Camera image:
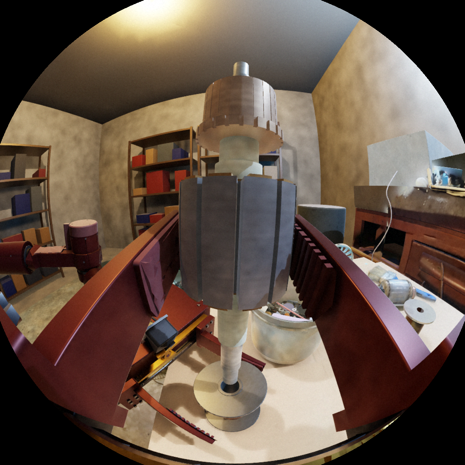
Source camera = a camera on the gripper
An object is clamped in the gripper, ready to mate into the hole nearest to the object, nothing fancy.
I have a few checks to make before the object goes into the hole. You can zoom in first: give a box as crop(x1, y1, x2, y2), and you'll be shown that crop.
crop(180, 330, 280, 430)
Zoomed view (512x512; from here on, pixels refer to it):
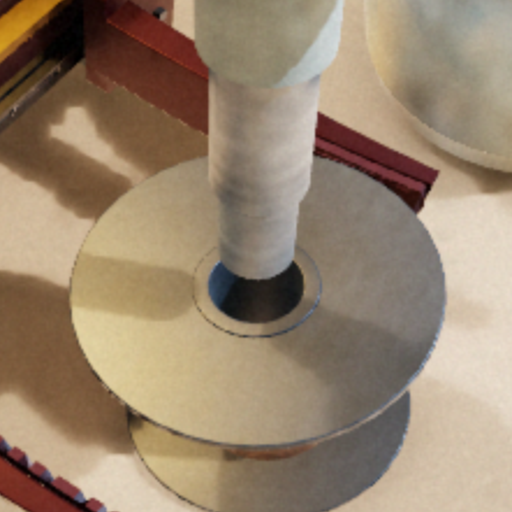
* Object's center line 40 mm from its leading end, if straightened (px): (241, 83)
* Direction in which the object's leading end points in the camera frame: [-0.03, 0.99, 0.16]
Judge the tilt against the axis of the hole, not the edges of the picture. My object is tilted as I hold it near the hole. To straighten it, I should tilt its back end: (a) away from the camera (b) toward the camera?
b
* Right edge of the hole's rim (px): (303, 280)
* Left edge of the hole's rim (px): (209, 287)
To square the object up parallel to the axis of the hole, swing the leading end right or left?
Right
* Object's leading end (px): (256, 253)
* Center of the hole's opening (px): (256, 284)
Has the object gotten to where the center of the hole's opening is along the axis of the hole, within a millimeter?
No
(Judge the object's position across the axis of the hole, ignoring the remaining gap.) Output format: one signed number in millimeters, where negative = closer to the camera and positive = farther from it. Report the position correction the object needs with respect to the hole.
2.1
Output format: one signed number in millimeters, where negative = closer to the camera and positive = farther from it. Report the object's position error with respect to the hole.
-2.1
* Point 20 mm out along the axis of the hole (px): (250, 223)
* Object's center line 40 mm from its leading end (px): (265, 68)
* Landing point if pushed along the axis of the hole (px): (259, 295)
